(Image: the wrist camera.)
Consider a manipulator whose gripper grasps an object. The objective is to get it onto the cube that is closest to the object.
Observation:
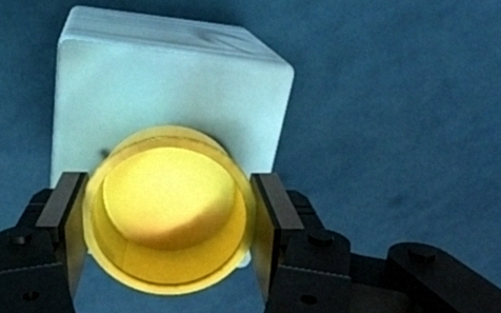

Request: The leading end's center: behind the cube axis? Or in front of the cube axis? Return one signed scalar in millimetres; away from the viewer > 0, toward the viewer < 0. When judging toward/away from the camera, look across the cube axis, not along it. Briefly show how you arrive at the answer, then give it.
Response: Leading end at x=168, y=191, cube at x=164, y=166
Gap along the axis ≈ 11.9 mm
Pushed straight on, it lands at x=164, y=175
Its miss has a component of 9.6 px away from the viewer
Scale that way ≈ 2.93 px/mm
Offset = 9.6 / 2.93 = 3.3 mm
So: 3.3

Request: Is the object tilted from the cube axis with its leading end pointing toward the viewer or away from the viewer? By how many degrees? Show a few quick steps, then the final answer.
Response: If it were straight, the object would be seen about 26° from end-on
It's seen about 25° from end-on
Its back end leans 26 - 25 = 1° toward the viewer, so its leading end points away from the viewer
So: 1° away

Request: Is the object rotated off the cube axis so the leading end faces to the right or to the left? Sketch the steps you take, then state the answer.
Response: Leading end at x=168, y=191
10 mm back along its center line: x=168, y=206
If it were straight, that would be at x=171, y=207
The difference has a component of 3.3 px to the left
At about 3.58 px/mm, that's 3.3 / 3.58 = 0.9 mm
Its back end leans asin(0.9 / 10) = 5° that way, so its leading end points to the right
So: right

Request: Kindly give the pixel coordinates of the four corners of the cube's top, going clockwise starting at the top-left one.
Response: x=59, y=36, x=298, y=66, x=248, y=269, x=46, y=253

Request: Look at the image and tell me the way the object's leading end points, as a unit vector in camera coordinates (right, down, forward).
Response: [0.03, -0.43, 0.90]
